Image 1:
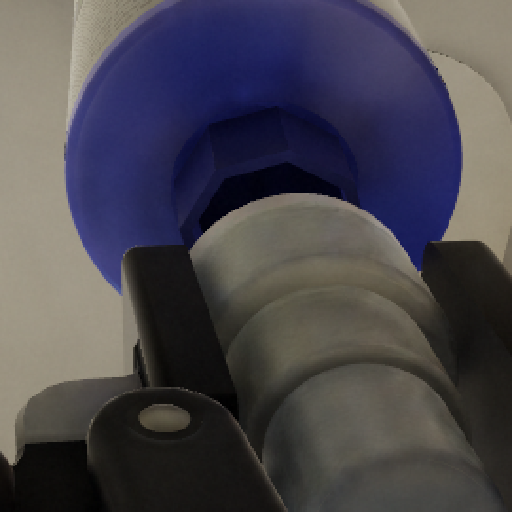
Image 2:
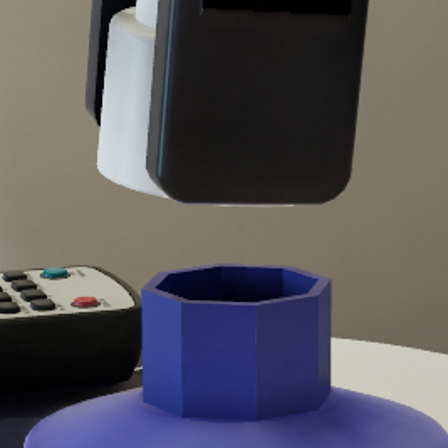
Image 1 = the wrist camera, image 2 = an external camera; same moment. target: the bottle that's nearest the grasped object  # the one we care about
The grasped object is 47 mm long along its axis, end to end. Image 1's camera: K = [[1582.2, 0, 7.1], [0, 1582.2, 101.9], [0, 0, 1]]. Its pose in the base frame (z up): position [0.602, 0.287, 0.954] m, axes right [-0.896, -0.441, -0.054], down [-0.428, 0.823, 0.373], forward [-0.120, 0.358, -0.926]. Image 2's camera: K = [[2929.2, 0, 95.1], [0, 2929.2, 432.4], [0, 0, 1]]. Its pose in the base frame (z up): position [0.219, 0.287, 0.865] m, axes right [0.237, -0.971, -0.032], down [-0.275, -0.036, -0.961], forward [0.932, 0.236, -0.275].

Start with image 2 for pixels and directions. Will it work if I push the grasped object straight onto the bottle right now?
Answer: Not yet. Tilt the grasped object's rear end 7° to the left and 2° further from the camera, pivoting on its leading end. Move the grasped object 2.2 mm to the right and 1.3 mm further from the camera. Then guide it straight on.
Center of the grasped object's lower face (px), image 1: [292, 310]
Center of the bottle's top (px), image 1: [275, 238]
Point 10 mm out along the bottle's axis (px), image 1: [284, 279]
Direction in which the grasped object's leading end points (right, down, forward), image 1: [-0.01, -0.28, 0.96]
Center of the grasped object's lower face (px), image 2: [216, 178]
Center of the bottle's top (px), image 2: [236, 282]
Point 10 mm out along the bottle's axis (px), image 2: [235, 198]
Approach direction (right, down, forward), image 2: [0.03, 0.96, 0.28]
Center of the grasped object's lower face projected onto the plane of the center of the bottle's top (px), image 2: [218, 285]
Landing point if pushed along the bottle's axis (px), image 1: [280, 257]
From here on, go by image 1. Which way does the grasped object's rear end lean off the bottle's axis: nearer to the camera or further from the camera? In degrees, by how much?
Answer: Nearer, 5°
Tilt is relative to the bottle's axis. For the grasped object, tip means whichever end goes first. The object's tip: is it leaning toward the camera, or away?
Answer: away
